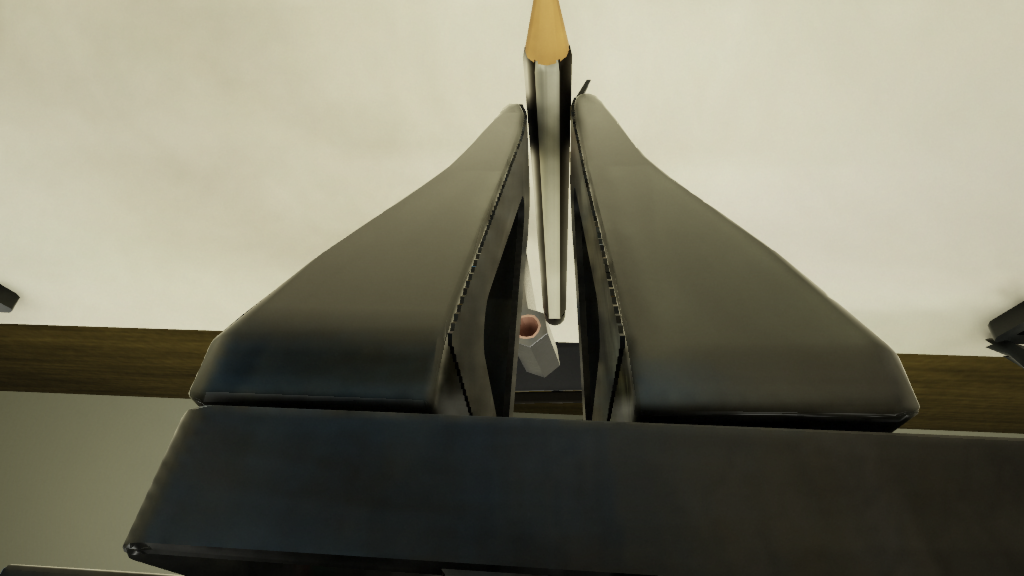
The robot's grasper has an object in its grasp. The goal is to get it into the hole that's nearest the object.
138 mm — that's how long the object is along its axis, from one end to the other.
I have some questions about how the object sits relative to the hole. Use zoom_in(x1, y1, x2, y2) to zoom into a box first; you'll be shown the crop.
zoom_in(510, 250, 630, 370)
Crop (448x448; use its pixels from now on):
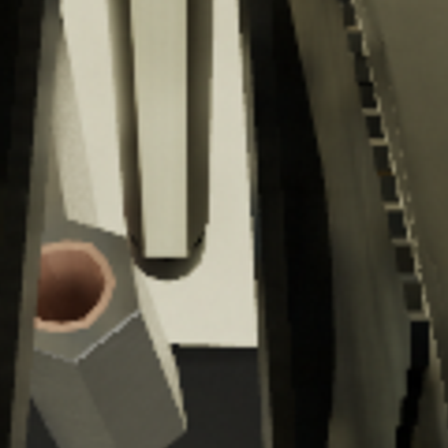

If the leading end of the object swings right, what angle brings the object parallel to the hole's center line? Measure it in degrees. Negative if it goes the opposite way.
5

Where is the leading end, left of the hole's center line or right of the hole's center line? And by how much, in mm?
10.8 mm right

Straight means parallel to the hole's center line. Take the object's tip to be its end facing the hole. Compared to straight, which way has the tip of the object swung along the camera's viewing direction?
Away from the camera

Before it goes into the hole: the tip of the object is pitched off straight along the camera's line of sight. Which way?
Away from the lens
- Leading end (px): [167, 249]
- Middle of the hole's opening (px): [64, 285]
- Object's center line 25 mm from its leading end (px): [164, 146]
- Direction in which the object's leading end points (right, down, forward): [0.08, 0.40, 0.91]
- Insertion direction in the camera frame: [0.22, 0.49, 0.85]
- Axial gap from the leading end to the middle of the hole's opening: 2.1 mm
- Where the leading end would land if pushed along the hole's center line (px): [170, 258]
